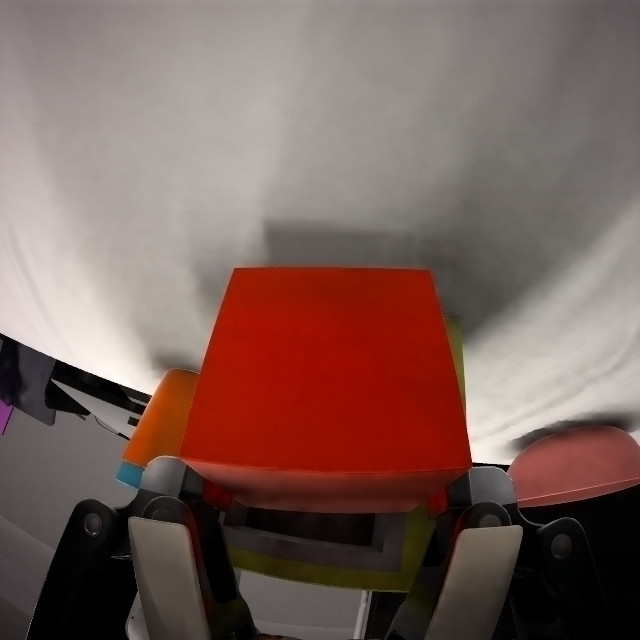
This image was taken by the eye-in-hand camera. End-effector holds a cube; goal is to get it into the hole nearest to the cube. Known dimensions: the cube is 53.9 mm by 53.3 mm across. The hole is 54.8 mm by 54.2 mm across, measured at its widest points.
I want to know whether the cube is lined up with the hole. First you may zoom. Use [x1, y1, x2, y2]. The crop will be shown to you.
[160, 270, 510, 620]
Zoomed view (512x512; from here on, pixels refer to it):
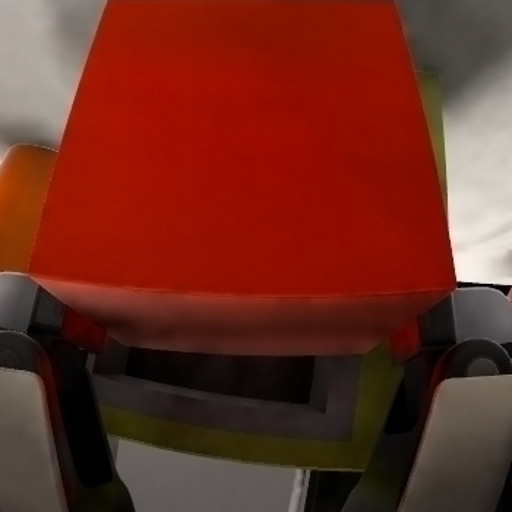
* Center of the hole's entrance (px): x=224, y=291
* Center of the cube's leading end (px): x=248, y=246
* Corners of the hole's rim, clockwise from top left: x=139, y=174, x=346, y=200, x=325, y=414, x=91, y=374
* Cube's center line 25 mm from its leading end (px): x=247, y=201
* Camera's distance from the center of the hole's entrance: 11.9 cm
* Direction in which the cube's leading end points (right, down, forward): [0.03, 0.66, 0.75]
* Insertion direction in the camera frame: [0.03, 0.58, 0.82]
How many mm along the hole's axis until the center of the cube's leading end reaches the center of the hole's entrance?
Can't tell exactly from nearly end-on: roughly 0 to 8 mm. A side view would help.
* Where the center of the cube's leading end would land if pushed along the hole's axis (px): x=248, y=249
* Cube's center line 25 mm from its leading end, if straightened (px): x=248, y=213
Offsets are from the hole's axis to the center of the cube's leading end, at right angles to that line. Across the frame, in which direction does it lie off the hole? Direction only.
right
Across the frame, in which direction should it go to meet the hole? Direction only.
left
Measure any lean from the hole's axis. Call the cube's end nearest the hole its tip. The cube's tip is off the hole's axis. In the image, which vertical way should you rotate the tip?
Up
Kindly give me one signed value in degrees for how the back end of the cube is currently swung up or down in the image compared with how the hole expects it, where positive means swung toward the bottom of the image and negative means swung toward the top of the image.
-6.0°
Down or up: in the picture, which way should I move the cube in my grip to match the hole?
down
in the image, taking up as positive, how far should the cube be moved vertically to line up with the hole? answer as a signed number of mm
-10.5 mm
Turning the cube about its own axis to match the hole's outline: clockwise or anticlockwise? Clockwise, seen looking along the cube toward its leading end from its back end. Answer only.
Clockwise
